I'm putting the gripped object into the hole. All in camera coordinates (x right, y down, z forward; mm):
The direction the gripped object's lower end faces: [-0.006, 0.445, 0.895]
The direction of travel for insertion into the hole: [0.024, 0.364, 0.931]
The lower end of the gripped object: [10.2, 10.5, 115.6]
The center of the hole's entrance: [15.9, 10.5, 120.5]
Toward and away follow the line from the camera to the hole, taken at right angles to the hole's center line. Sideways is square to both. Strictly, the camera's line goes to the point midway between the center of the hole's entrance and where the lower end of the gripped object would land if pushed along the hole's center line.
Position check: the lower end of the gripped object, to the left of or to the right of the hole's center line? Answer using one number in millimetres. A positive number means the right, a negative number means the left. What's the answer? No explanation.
-4.8
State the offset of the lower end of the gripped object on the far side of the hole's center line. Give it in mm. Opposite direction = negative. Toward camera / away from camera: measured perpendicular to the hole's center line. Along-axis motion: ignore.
-3.4
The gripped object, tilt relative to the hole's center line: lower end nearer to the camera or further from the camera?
nearer
